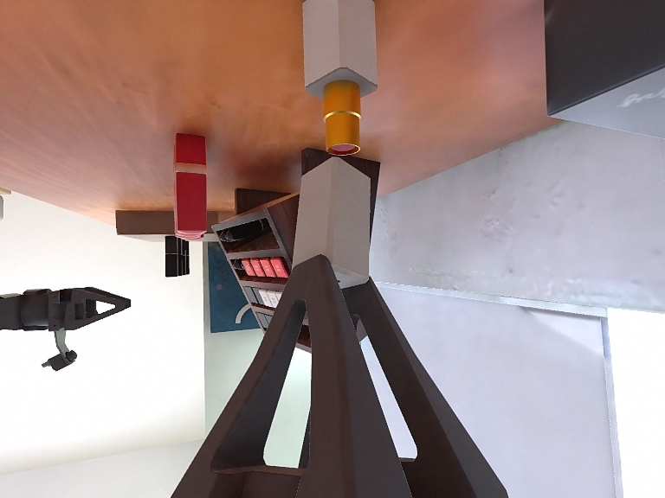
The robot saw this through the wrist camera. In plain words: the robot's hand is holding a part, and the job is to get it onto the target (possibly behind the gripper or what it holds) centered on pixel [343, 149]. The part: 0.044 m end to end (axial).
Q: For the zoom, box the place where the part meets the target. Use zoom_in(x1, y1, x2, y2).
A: zoom_in(220, 90, 410, 280)
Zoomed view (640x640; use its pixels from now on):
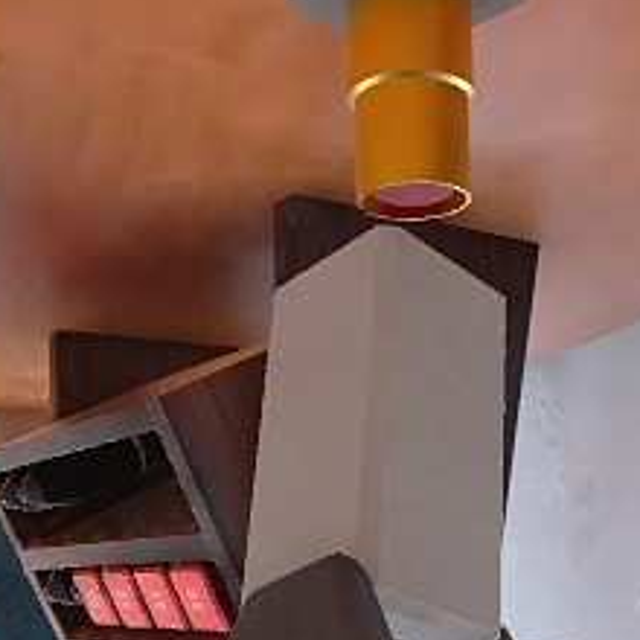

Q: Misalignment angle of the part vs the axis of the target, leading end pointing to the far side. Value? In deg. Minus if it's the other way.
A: 21

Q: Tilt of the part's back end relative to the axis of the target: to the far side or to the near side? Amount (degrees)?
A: 21 degrees to the near side

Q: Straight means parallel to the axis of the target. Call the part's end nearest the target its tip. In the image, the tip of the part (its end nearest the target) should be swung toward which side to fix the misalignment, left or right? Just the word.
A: left

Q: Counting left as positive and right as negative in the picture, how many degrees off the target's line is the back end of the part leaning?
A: 4°

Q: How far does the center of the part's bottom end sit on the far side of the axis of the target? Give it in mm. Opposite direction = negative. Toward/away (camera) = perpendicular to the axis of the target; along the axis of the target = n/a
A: 8.9

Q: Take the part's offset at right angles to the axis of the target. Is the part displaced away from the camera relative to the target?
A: Yes
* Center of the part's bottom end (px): (389, 299)
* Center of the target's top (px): (413, 201)
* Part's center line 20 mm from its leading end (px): (380, 444)
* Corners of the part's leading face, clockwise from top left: (266, 295), (387, 218), (514, 303), (391, 365)
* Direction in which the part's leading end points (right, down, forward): [0.06, -0.92, 0.39]
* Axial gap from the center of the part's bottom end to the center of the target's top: 9.0 mm
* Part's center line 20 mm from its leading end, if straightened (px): (394, 462)
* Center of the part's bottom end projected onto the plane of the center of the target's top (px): (387, 226)
